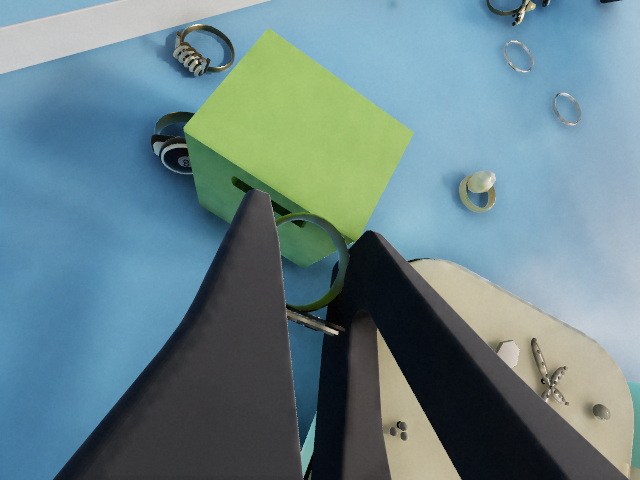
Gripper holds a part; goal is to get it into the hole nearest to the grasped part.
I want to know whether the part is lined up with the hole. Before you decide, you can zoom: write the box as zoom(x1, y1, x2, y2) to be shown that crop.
zoom(170, 30, 520, 380)
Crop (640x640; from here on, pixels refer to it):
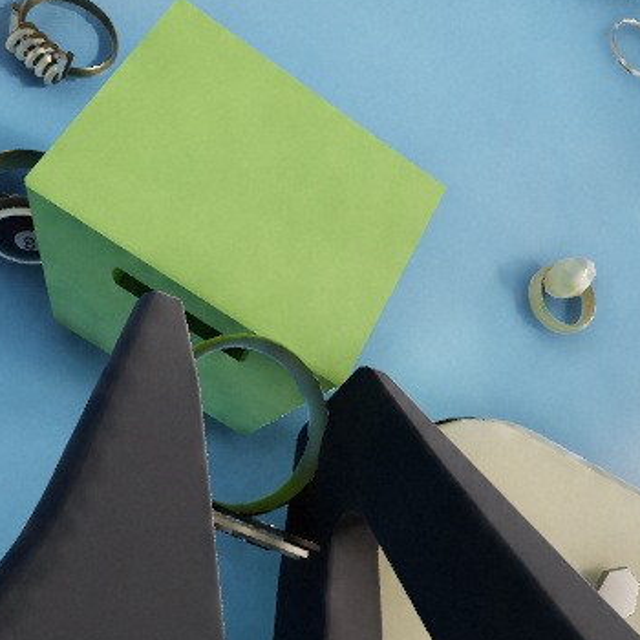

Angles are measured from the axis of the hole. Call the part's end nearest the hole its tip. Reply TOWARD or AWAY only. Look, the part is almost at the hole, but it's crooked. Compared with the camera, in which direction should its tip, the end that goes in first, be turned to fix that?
AWAY

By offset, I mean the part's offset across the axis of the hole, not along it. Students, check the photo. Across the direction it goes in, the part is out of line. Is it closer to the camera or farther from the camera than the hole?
Closer

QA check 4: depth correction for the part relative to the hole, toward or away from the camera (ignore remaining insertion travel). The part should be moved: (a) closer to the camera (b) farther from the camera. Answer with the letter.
b

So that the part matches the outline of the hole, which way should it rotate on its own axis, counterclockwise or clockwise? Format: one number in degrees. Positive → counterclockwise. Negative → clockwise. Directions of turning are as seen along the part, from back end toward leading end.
+8.1

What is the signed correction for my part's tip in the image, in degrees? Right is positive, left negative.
8.2°

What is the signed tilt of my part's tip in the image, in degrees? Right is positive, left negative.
-8.2°

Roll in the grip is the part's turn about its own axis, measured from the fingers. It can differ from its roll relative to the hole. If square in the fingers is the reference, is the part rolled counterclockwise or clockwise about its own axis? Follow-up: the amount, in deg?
Counterclockwise, 2.9 degrees

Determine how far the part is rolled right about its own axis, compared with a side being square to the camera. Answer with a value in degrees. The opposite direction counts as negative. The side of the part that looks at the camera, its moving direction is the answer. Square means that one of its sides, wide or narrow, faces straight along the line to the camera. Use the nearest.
+17.0
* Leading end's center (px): [275, 343]
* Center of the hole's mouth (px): [181, 316]
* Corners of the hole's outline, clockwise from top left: [112, 263], [253, 353], [242, 364], [111, 281]
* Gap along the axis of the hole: 1 mm
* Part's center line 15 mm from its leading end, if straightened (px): [208, 458]
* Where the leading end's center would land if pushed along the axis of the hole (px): [281, 333]
